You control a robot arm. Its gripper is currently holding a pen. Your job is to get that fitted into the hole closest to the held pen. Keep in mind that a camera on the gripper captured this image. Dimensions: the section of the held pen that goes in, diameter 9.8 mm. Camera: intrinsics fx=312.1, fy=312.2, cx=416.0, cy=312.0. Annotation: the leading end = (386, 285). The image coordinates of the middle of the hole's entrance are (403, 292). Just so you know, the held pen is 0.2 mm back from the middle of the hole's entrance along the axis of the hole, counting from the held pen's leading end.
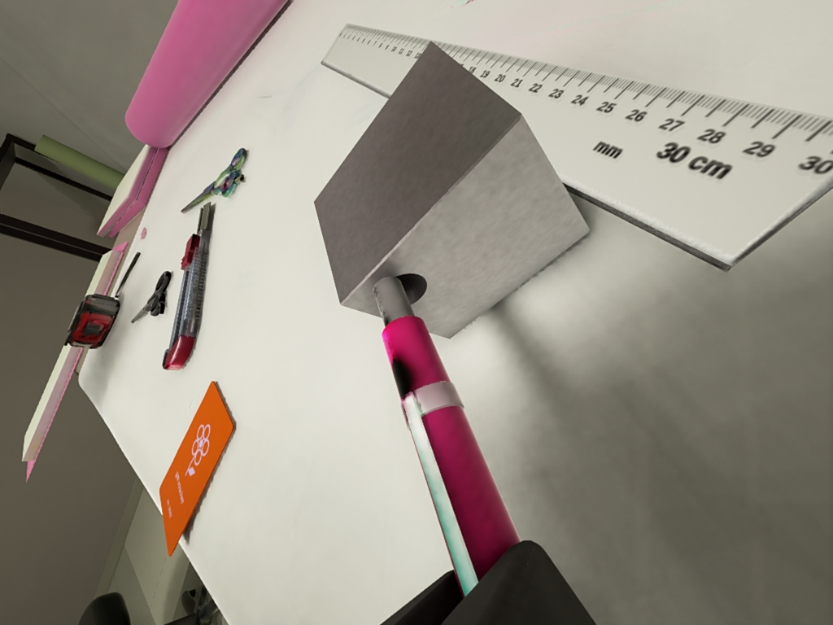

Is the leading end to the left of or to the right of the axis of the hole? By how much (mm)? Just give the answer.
left, 3.1 mm
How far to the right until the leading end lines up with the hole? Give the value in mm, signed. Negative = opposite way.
+3.1
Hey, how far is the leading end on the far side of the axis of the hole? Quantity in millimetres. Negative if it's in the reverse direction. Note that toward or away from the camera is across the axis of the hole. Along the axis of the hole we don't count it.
-4.8
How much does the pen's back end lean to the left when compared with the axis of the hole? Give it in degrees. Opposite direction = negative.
+0.3
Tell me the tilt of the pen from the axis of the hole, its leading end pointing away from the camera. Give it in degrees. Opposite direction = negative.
+1.9
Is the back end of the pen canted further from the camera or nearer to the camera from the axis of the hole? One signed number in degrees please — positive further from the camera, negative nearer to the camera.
-1.9
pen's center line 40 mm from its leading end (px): (451, 458)
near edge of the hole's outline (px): (397, 276)
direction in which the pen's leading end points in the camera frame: [-0.32, -0.75, 0.58]
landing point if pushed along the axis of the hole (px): (386, 285)
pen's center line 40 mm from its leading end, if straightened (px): (453, 459)
